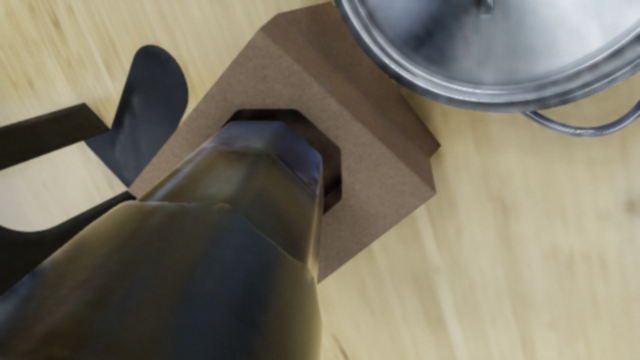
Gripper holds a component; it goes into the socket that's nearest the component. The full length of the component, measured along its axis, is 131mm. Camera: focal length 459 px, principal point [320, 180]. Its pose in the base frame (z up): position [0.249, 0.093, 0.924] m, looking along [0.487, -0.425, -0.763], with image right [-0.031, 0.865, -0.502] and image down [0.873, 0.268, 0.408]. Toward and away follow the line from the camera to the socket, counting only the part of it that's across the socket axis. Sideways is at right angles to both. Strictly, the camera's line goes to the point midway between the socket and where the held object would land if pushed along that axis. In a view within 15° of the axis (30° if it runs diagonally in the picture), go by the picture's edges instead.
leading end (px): [263, 176]
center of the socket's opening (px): [273, 173]
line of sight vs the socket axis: 31°
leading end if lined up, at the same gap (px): [273, 175]
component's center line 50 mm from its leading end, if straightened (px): [229, 248]
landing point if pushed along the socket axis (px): [264, 174]

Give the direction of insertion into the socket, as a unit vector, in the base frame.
[0.00, -0.39, -0.92]

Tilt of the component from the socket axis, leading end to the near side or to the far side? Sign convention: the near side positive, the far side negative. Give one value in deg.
-1

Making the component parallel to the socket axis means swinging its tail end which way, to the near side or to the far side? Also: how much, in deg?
far side, 1°

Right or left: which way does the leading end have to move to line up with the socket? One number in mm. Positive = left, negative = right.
-3.3

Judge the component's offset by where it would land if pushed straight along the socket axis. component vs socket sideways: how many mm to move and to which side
3.3 mm, right

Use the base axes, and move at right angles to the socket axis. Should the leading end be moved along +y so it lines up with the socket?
yes

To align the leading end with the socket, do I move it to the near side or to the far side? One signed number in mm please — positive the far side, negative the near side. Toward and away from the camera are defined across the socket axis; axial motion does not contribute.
-2.4

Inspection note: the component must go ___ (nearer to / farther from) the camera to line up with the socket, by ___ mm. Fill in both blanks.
Nearer to, 2.4 mm

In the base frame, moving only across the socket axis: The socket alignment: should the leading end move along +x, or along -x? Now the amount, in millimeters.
-x, 0.9 mm

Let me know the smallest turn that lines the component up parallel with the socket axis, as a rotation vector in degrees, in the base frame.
[0, 1, 0]
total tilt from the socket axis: 1°
